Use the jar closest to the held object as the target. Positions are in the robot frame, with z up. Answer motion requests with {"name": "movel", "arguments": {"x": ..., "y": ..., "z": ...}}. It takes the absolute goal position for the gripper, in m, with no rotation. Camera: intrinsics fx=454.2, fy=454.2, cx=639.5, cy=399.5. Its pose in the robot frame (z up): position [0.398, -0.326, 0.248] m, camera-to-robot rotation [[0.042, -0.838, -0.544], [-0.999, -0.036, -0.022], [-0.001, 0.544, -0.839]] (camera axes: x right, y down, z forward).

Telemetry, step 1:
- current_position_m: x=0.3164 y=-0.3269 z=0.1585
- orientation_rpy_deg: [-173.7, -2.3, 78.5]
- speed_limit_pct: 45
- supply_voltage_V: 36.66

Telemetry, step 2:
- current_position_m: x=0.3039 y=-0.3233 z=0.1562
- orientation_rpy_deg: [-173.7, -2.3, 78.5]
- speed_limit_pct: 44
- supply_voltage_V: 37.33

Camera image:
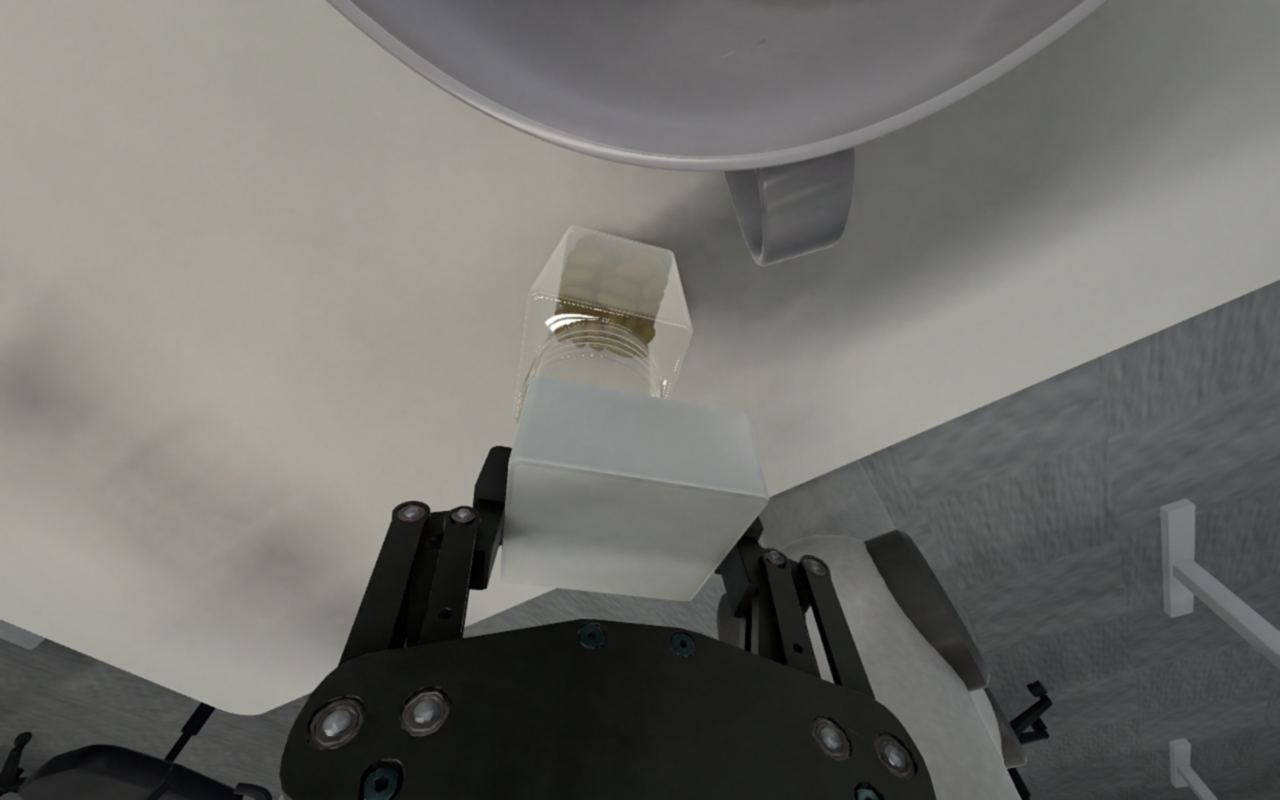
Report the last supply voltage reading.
37.33 V
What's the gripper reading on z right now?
0.1562 m
